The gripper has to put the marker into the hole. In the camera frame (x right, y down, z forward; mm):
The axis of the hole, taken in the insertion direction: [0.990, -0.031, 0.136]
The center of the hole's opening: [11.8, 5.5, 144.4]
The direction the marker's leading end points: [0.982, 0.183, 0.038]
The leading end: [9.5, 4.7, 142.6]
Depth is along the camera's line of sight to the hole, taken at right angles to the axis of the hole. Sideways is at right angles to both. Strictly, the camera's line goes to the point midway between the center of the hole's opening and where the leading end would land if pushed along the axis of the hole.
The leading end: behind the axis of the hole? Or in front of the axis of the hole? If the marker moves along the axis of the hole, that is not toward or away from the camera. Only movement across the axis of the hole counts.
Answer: in front
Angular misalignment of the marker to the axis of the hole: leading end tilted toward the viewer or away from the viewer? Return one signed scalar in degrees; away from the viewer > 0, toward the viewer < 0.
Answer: -5.1
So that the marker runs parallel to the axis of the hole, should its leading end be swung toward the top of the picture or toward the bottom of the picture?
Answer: up
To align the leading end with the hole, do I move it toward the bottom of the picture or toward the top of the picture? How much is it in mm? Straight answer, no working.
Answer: 0.8 mm down
